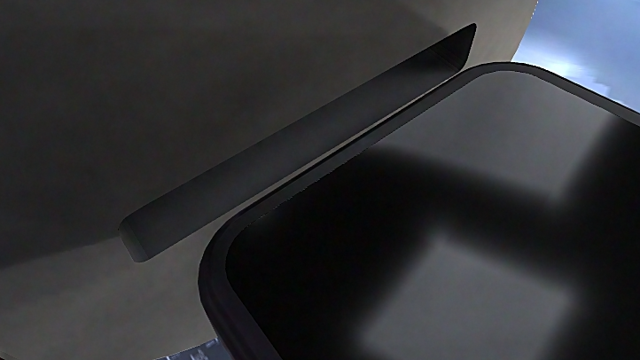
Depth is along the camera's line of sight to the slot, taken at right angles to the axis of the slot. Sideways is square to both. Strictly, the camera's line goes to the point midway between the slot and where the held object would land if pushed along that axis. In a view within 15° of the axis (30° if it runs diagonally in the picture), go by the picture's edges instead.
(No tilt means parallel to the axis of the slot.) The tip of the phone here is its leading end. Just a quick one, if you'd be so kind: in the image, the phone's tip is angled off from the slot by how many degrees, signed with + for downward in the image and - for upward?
+5°
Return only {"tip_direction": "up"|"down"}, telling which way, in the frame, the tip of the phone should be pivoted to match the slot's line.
{"tip_direction": "up"}
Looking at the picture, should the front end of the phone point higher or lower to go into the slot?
higher
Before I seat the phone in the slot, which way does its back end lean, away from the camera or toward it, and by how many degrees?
Toward the camera, by 10 degrees.
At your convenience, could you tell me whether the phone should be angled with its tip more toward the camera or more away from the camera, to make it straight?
Toward
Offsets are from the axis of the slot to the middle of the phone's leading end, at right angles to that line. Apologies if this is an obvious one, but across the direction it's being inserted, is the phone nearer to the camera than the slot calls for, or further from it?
further
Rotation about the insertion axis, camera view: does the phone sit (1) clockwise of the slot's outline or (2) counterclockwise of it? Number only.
2
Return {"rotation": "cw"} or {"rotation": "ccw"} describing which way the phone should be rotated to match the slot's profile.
{"rotation": "cw"}
